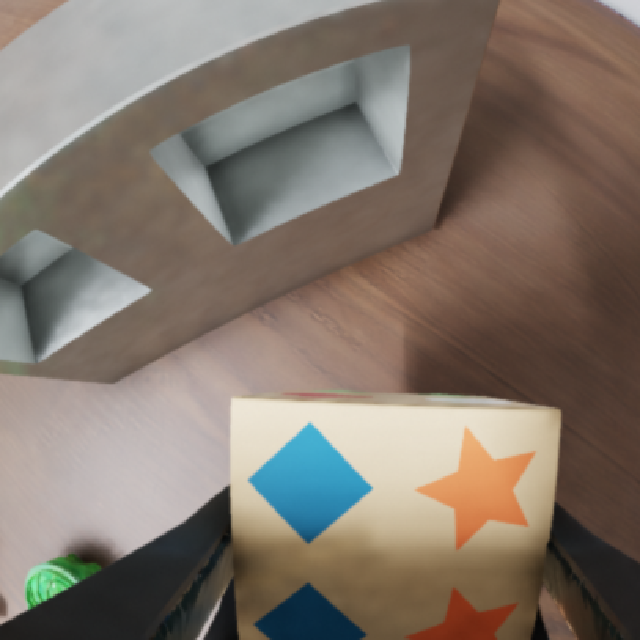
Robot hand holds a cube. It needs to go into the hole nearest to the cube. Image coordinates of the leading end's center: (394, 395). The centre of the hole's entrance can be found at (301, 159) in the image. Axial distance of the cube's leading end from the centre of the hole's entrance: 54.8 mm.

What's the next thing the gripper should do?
Swing the cube's rear end 27 deg to the right, pivoting on its leading end. Move the cube 3.4 mm to the right and 2.3 mm nearer to the camera. Then guide it straight in.
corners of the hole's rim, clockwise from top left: (145, 151), (412, 41), (401, 174), (233, 247)
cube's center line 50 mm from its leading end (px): (382, 620)
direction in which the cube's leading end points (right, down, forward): [0.04, -1.00, 0.02]
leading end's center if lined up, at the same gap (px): (410, 387)
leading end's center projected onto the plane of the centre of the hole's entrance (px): (290, 171)
